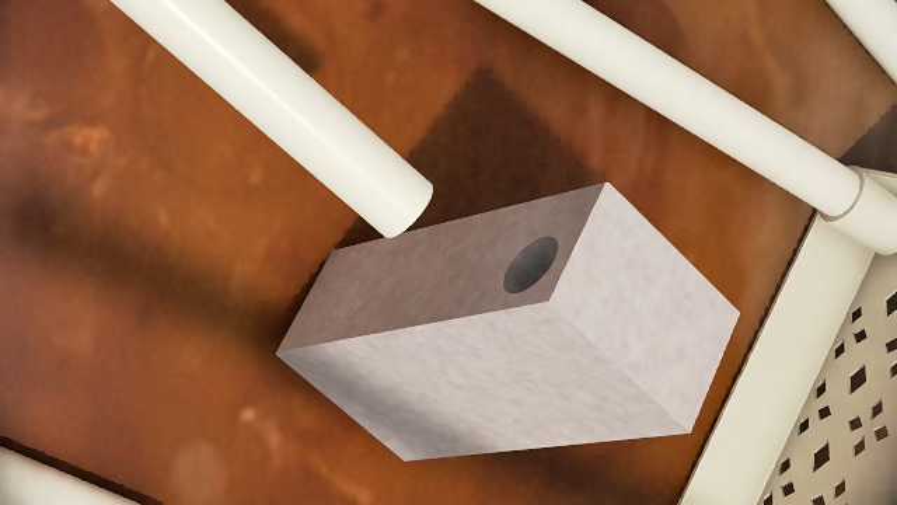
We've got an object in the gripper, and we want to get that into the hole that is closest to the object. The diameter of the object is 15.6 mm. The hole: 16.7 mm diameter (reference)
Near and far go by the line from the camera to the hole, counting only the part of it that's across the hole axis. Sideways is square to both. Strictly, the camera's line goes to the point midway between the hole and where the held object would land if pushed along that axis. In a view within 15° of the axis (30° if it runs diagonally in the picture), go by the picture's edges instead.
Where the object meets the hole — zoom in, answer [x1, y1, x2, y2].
[110, 15, 600, 505]
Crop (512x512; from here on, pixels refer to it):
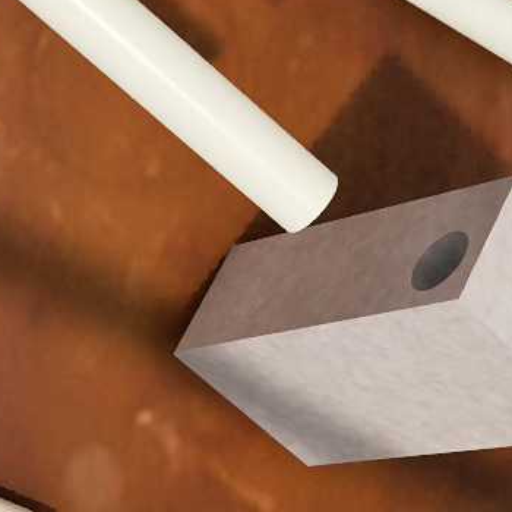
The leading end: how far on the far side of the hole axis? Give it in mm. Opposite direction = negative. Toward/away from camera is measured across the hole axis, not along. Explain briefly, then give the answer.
Leading end at x=312, y=204, hole at x=439, y=260
Gap along the axis ≈ 34.7 mm
Pushed straight in, it lands at x=418, y=301
Its miss has a component of 12.6 px to the near side
Scale that way ≈ 2.1 px/mm
Offset = 12.6 / 2.1 = 6.0 mm
=> -6.0
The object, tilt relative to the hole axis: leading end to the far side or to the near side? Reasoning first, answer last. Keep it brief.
If it were straight, the object would be seen about 66° from end-on
It's seen about 71° from end-on
Its back end leans 71 - 66 = 5° to the far side, so its leading end points to the near side
=> near side
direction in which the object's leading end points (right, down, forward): [0.71, 0.61, 0.35]
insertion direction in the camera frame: [0.67, 0.61, 0.43]
